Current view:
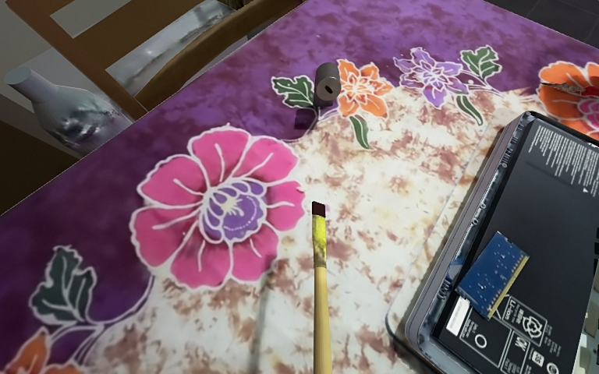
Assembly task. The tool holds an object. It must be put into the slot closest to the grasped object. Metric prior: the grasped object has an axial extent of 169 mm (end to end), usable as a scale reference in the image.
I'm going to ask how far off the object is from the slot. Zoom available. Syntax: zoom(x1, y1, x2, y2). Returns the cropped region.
zoom(190, 30, 460, 300)
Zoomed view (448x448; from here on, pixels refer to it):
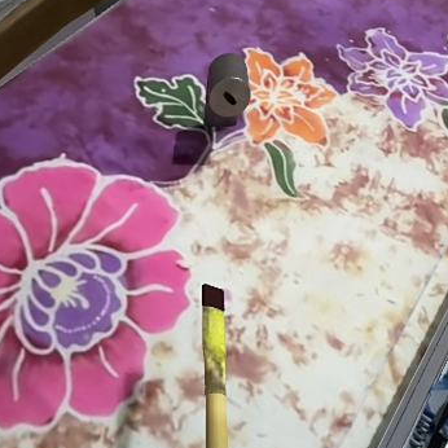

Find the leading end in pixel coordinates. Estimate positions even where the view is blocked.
(212, 286)

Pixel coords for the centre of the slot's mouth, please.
(229, 98)

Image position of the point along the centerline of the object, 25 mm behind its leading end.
(214, 348)

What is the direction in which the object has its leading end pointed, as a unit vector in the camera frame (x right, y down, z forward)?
[0.03, -0.83, 0.55]

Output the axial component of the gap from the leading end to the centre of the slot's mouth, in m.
0.139

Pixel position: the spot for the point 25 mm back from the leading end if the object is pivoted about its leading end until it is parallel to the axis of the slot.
(214, 348)

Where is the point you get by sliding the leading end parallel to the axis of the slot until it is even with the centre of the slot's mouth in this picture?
(206, 89)

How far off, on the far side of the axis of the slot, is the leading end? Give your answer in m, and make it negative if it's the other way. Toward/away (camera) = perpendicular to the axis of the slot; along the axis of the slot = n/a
-0.008

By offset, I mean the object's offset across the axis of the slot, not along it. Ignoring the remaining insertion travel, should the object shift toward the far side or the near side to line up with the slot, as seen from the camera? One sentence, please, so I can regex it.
It should shift toward the far side.
